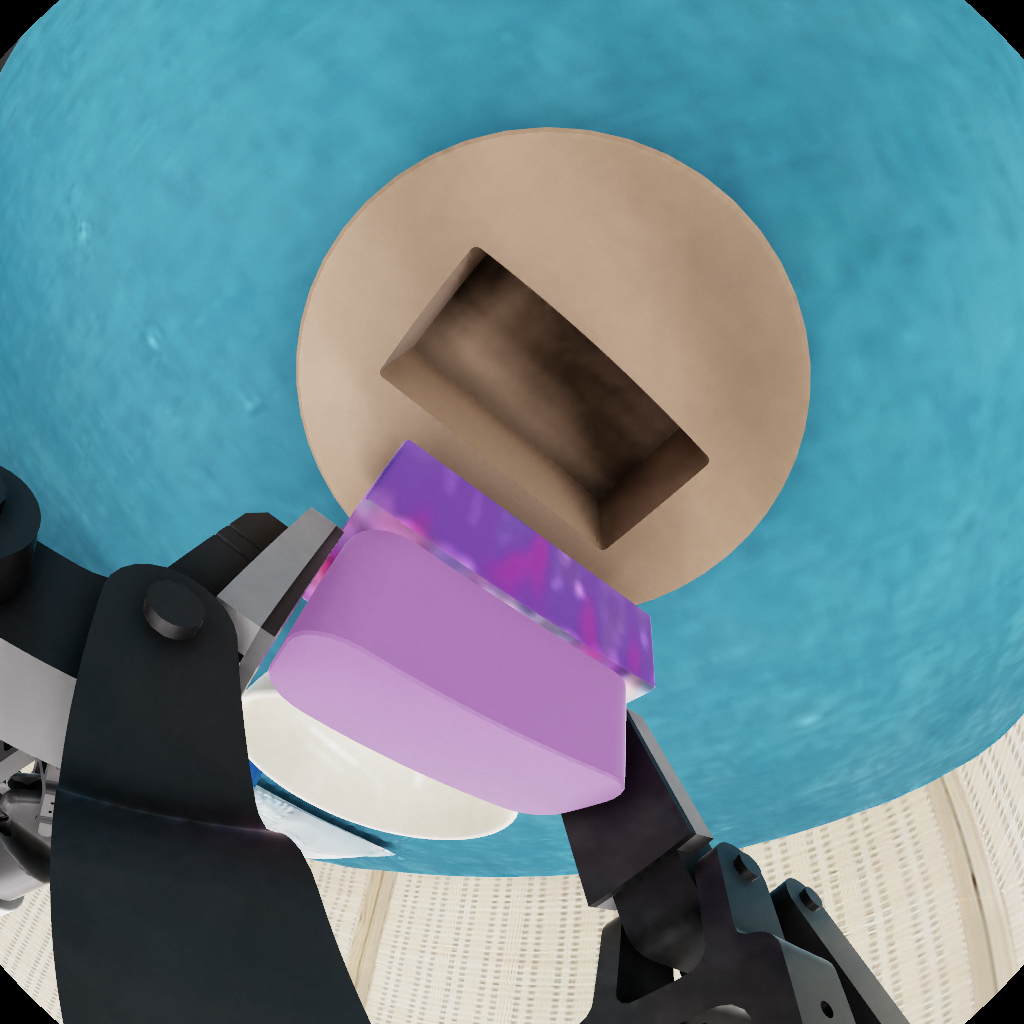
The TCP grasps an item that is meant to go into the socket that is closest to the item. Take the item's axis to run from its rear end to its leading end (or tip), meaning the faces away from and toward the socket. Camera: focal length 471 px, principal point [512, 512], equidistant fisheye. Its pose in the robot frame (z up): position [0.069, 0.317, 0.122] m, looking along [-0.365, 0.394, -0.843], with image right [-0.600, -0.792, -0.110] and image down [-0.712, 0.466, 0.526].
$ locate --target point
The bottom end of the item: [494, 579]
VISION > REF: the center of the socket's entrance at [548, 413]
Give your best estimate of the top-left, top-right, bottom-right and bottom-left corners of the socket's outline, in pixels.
[475, 244], [711, 460], [603, 552], [377, 373]

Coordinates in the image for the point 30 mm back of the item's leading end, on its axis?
[461, 704]

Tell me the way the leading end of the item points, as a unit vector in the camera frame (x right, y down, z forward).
[0.15, -0.57, 0.80]

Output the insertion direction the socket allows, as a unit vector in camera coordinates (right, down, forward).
[0.11, -0.53, 0.84]

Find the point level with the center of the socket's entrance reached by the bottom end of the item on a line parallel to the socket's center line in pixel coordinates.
[502, 541]

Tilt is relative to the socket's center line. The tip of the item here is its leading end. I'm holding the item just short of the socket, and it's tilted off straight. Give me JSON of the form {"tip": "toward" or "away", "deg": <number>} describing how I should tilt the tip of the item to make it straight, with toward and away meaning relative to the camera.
{"tip": "away", "deg": 4}

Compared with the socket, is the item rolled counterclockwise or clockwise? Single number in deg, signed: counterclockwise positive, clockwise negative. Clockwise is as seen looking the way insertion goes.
1

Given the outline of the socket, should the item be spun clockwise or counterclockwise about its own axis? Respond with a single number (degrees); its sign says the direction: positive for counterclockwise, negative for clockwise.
-1

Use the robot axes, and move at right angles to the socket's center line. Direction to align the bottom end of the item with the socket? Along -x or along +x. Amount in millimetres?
+x, 19.3 mm

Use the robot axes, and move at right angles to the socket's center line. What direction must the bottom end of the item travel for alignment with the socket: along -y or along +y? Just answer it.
-y

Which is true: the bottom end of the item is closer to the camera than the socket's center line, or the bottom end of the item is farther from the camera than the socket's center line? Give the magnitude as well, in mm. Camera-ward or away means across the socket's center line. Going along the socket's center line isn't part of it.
Farther, 32.3 mm

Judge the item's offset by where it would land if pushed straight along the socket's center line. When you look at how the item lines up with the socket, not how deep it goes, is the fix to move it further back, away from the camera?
No

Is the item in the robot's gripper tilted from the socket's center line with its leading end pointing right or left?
Right

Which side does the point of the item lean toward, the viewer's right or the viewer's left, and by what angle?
The viewer's right, 2°

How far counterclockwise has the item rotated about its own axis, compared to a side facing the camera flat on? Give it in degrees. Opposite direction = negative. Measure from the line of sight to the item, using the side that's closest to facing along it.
-26

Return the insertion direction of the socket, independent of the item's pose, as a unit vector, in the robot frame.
[0.00, 0.00, -1.00]

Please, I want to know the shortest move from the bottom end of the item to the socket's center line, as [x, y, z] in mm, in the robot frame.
[19.3, -26.3, 0.0]
